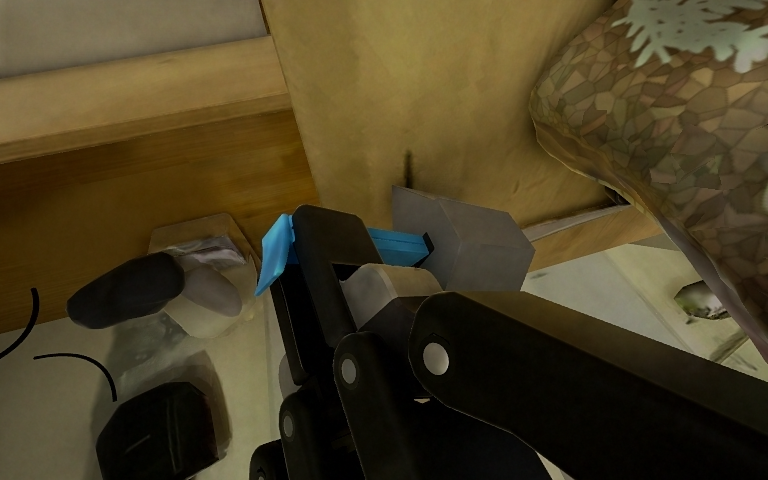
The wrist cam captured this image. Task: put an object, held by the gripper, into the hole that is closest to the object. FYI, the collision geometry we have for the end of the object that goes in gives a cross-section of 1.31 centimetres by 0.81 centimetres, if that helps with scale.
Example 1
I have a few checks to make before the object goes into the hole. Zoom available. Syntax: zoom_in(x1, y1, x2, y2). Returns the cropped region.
zoom_in(360, 190, 470, 300)
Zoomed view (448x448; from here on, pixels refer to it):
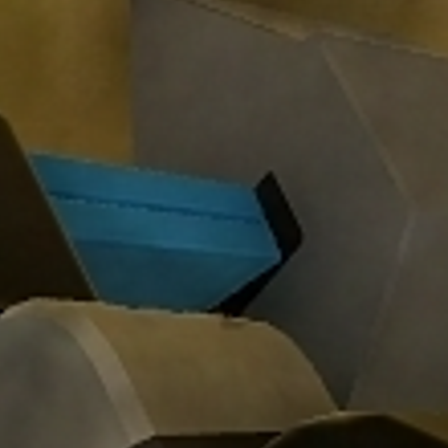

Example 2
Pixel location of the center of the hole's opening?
x=249, y=249

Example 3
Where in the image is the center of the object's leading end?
x=221, y=256

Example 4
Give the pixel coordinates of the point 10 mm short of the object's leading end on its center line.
x=149, y=249

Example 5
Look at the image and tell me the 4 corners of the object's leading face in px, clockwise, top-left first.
x=160, y=253, x=254, y=184, x=287, y=260, x=188, y=326

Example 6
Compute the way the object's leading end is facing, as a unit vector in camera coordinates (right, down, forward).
[0.71, 0.09, 0.70]

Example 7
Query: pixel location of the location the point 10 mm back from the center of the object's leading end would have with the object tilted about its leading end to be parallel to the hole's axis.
x=132, y=249

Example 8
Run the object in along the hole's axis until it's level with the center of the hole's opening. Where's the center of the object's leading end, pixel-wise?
x=248, y=259

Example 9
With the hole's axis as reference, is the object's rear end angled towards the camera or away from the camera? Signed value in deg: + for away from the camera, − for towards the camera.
-13

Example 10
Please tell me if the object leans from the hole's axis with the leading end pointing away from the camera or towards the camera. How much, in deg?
13° away

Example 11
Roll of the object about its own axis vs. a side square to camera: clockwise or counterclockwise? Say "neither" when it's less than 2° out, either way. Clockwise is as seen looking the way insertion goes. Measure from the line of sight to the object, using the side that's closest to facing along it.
counterclockwise

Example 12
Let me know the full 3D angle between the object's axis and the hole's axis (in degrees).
13
